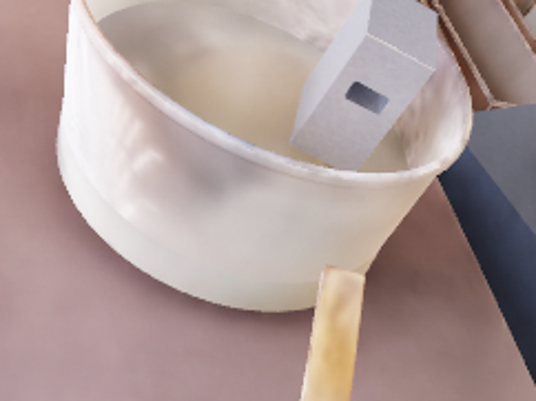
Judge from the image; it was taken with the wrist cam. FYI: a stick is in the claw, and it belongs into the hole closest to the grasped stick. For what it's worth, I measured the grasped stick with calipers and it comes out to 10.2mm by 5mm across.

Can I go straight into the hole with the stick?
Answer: Not yet. Twist the stick 12.3° clockwise, as seen from its tail end. Then push it straight in.
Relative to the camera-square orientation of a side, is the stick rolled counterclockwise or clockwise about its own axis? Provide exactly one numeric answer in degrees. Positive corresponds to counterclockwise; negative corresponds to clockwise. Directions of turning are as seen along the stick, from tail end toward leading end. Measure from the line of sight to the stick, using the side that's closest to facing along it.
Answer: -11.7
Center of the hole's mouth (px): (366, 98)
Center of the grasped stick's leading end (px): (343, 275)
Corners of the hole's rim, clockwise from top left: (354, 80), (390, 99), (378, 115), (342, 97)
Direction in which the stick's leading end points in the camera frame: [0.12, -0.67, 0.73]
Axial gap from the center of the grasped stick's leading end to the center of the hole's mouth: 74.9 mm
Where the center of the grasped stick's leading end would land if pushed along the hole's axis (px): (368, 98)
